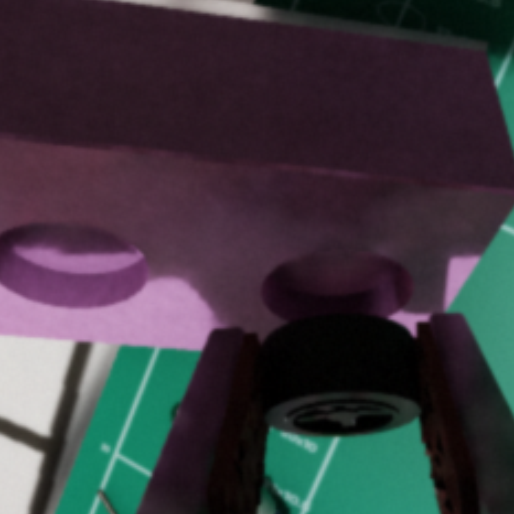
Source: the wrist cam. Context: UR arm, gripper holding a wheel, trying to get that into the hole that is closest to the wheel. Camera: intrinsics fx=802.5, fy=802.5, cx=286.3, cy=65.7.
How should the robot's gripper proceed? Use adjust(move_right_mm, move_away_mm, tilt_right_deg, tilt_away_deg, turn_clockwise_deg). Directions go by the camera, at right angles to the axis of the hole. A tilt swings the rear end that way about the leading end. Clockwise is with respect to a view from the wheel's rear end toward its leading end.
adjust(0.5, 6.9, 0, -7, 0)

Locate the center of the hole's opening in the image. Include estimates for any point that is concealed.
(337, 292)

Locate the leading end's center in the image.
(337, 342)

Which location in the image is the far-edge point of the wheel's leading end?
(339, 367)

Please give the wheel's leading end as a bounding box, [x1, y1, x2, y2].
[259, 311, 415, 368]

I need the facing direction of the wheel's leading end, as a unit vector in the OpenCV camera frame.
[-0.03, -0.78, 0.63]

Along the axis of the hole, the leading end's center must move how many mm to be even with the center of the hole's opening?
12.6 mm

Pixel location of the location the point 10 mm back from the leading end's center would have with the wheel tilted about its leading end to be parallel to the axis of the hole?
(341, 406)

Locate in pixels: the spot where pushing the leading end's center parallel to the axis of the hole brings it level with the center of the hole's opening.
(333, 270)
